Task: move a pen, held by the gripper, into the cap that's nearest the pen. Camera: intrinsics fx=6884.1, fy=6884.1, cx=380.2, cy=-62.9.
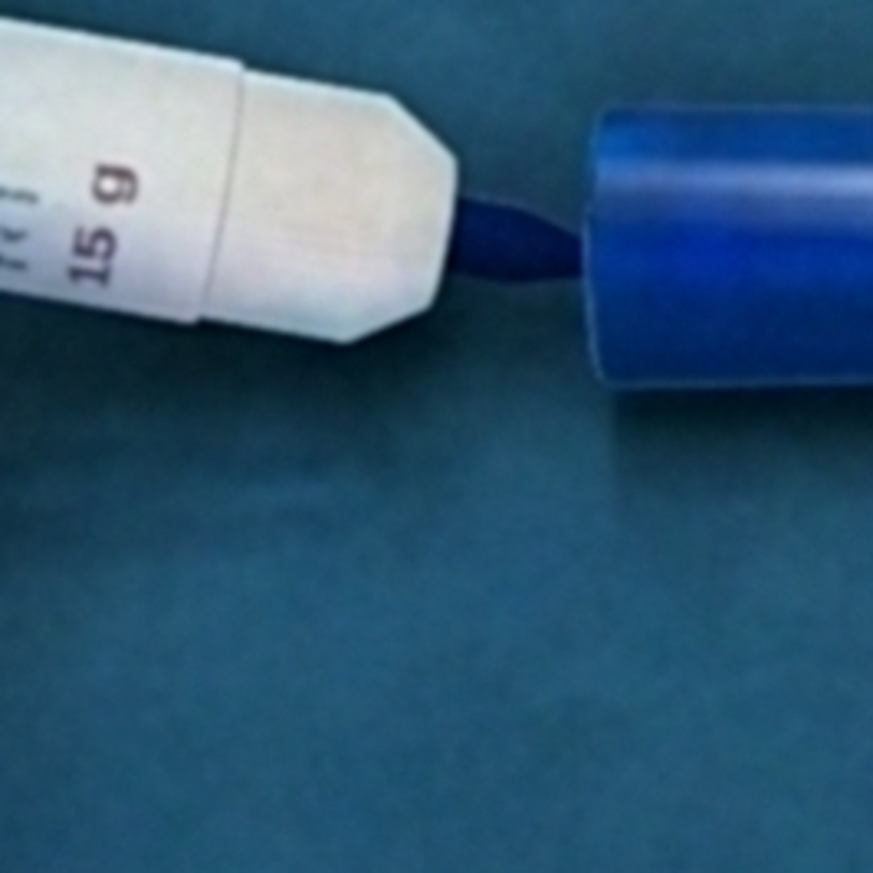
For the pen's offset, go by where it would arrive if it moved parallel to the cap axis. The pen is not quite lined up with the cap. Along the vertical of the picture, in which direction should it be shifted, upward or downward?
Upward
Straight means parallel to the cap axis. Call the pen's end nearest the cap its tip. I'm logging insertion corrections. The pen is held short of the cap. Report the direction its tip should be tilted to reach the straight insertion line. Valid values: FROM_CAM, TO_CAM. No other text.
TO_CAM
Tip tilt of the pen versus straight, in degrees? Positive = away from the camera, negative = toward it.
+16°
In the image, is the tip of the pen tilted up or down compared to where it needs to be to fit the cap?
down
